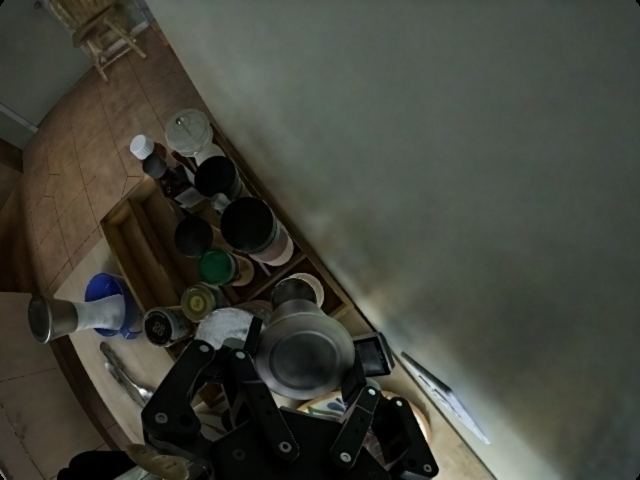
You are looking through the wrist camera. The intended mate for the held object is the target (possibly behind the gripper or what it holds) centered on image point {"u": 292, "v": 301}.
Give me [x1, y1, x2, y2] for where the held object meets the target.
[220, 260, 360, 400]
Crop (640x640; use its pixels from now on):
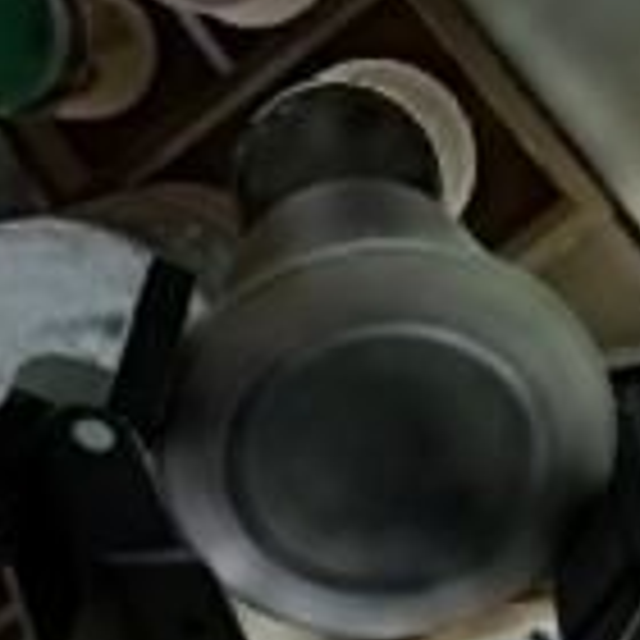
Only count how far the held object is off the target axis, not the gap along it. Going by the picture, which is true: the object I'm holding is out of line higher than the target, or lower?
lower
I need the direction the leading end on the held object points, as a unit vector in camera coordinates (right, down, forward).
[-0.14, -0.07, 0.99]
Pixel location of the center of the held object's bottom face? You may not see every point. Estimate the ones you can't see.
x=357, y=302
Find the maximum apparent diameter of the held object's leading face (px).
262 px
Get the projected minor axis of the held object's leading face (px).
238 px
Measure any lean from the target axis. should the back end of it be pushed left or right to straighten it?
left
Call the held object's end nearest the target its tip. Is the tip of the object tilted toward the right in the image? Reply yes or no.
no
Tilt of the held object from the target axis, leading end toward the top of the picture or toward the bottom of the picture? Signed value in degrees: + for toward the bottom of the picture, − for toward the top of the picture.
-13
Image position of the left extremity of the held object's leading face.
x=226, y=305
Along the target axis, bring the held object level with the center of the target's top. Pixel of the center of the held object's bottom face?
x=369, y=277
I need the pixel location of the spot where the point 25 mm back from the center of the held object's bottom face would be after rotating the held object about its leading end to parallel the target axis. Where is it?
x=346, y=325
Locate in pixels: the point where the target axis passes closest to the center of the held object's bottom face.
x=316, y=202
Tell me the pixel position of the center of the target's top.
x=333, y=189
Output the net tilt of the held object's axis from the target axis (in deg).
15 degrees
